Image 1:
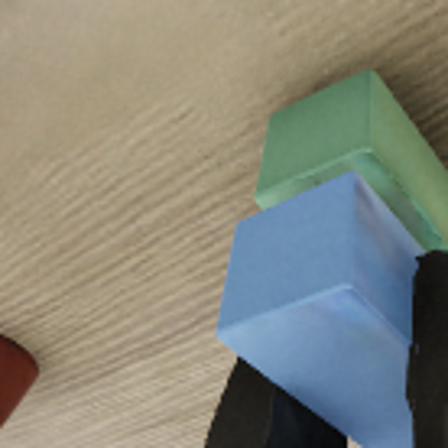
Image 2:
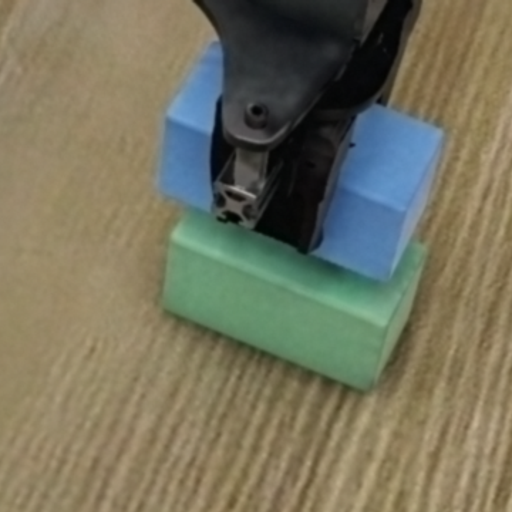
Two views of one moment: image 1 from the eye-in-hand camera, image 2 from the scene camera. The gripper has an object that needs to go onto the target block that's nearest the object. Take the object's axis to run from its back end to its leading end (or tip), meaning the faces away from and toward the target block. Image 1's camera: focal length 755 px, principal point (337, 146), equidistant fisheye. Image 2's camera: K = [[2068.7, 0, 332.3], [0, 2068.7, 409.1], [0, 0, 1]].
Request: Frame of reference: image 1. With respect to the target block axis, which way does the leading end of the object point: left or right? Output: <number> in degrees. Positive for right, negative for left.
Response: 0
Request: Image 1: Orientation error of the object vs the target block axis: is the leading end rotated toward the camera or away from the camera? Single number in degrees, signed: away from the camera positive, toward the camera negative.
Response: 0
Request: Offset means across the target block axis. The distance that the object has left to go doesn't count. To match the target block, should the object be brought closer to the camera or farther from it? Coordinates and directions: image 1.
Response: Farther
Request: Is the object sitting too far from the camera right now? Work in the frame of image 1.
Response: No
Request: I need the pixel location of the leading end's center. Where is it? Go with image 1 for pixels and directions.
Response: (375, 282)
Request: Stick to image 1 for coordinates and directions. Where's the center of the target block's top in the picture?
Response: (379, 256)
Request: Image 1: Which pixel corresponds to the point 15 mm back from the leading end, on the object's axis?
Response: (374, 340)
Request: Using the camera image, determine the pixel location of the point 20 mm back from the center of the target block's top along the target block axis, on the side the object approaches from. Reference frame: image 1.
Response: (378, 327)
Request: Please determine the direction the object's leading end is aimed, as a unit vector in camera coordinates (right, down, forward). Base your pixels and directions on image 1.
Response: [0.04, -0.65, 0.76]
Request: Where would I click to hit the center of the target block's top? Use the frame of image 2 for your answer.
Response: (298, 238)
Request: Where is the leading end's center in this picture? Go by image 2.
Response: (292, 200)
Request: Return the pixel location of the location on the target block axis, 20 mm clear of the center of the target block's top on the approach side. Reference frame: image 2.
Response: (309, 185)
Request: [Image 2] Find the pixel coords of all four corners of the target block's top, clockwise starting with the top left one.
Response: (212, 158), (428, 239), (389, 322), (166, 237)
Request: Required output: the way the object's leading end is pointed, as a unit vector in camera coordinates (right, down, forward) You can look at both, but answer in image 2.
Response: [-0.14, 0.57, 0.81]
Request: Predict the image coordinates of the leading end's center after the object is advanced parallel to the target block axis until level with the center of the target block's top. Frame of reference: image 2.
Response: (286, 228)
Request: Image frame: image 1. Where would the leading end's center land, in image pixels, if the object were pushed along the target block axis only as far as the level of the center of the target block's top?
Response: (375, 244)
